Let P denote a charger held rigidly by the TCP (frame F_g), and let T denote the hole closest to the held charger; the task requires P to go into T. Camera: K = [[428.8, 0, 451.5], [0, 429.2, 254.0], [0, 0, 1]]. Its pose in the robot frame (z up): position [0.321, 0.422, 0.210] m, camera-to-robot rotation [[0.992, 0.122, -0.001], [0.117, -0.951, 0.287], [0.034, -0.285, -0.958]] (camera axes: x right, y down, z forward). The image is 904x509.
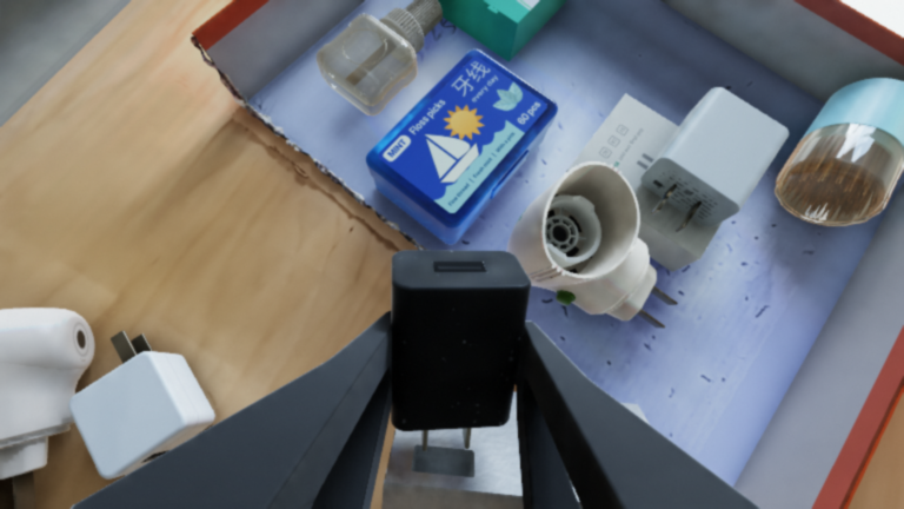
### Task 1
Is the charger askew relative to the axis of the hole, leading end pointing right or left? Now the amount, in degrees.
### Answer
1° right
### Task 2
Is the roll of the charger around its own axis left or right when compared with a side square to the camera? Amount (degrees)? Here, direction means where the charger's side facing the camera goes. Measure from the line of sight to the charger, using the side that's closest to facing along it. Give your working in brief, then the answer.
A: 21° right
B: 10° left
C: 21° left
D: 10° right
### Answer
Across its leading end, its midline runs from (421,443) to (467,441)
Square to the camera, that would run from (422,440) to (468,444)
So it's rolled about 10° right
=> D
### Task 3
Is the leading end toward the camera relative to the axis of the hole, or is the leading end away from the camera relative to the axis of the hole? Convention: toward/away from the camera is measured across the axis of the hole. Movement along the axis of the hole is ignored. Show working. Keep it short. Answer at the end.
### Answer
Leading end at (445,442), hole at (443,460)
Gap along the axis ≈ 2.2 mm
Pushed straight in, it lands at (444,448)
Its miss has a component of 12.1 px away from the camera
Scale that way ≈ 2.52 px/mm
Offset = 12.1 / 2.52 = 4.8 mm
=> Away
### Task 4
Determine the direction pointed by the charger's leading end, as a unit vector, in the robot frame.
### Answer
[0.05, -0.74, -0.67]
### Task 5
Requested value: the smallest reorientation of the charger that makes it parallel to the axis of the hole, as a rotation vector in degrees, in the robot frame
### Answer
[-7, 1, -1]
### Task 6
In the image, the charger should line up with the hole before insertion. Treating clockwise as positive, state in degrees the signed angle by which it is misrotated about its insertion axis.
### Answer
-9°
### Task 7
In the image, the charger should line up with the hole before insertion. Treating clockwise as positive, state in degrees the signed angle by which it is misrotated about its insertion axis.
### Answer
-9°
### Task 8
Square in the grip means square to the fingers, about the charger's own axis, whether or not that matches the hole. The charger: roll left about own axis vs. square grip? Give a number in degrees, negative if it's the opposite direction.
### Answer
-10
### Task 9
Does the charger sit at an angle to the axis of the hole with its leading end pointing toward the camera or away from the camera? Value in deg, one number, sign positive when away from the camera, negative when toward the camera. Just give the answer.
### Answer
+7
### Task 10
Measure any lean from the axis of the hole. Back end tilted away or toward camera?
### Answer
toward
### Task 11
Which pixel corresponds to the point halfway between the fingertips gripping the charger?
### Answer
(459,334)
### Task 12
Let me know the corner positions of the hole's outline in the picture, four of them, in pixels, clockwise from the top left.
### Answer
(414,444), (474,450), (475,477), (410,471)
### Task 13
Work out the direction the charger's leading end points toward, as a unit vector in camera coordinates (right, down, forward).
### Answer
[-0.07, 0.90, 0.42]
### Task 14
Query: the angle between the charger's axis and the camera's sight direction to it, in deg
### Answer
41
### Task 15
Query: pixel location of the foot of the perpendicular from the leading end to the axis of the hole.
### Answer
(444,454)
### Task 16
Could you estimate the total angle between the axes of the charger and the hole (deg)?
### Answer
7
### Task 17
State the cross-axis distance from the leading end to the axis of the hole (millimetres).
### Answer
4.8
